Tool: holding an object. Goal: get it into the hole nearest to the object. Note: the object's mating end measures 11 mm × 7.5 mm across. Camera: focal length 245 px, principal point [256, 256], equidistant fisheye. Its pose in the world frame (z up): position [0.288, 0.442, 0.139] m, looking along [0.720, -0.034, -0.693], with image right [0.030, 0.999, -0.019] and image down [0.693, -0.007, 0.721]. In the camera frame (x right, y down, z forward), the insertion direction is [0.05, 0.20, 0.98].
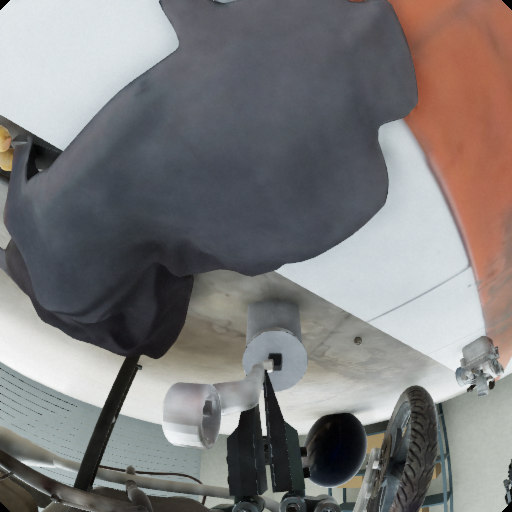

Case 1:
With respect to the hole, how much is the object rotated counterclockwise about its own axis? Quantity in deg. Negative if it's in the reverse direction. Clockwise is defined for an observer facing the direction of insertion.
4
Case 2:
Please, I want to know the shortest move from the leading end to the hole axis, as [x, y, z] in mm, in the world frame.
[-1.4, 4.7, -2.1]
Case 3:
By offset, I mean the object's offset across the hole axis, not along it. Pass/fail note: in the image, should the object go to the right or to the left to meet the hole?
To the right
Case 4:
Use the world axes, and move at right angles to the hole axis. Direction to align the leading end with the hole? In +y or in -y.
+y
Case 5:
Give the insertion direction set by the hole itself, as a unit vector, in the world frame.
[0.84, 0.02, -0.54]
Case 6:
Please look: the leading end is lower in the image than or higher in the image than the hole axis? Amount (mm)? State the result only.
lower, 2.5 mm
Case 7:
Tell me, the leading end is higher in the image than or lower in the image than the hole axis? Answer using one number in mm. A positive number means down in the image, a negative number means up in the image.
2.5
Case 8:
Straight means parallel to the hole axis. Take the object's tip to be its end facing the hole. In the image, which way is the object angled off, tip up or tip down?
Tip down
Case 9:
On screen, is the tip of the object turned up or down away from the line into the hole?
down
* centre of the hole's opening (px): [275, 362]
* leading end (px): [269, 365]
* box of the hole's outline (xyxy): [267, 353, 282, 370]
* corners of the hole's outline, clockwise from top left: [268, 353], [282, 353], [282, 370], [267, 370]
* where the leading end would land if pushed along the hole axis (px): [269, 365]
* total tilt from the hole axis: 11 deg
